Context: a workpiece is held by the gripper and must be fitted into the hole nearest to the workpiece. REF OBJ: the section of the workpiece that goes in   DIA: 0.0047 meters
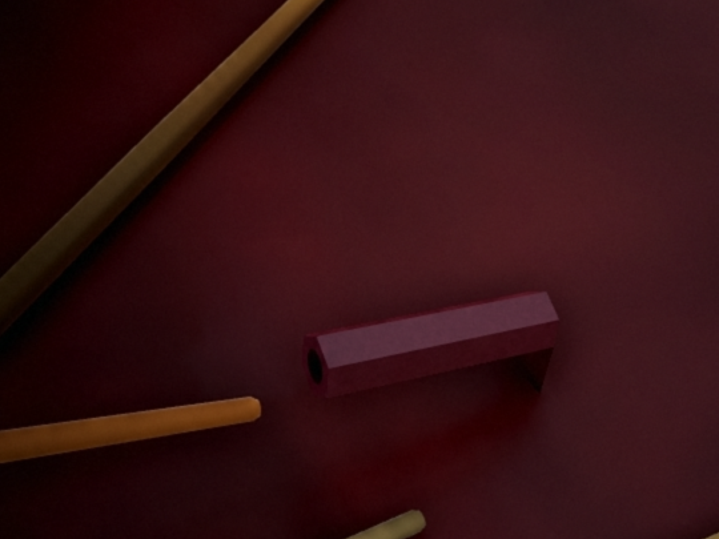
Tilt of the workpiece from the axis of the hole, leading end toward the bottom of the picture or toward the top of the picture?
down
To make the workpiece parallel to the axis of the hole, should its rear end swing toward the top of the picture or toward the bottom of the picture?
down
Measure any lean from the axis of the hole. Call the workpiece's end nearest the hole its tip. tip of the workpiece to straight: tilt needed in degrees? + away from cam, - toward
-3.4°
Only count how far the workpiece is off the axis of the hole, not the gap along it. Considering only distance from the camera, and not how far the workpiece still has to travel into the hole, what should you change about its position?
Move it closer to the camera
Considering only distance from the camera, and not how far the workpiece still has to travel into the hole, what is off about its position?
It is too far from the camera
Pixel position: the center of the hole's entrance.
(314, 366)
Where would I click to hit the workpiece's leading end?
(257, 407)
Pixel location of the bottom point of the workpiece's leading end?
(259, 420)
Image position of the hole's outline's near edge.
(321, 364)
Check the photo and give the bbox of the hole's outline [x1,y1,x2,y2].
[307, 348, 322, 384]
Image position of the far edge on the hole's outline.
(308, 368)
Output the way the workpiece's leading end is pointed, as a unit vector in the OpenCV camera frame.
[0.82, -0.12, 0.55]
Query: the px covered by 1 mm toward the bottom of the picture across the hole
5.7
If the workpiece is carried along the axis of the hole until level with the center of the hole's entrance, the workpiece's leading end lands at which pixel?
(312, 395)
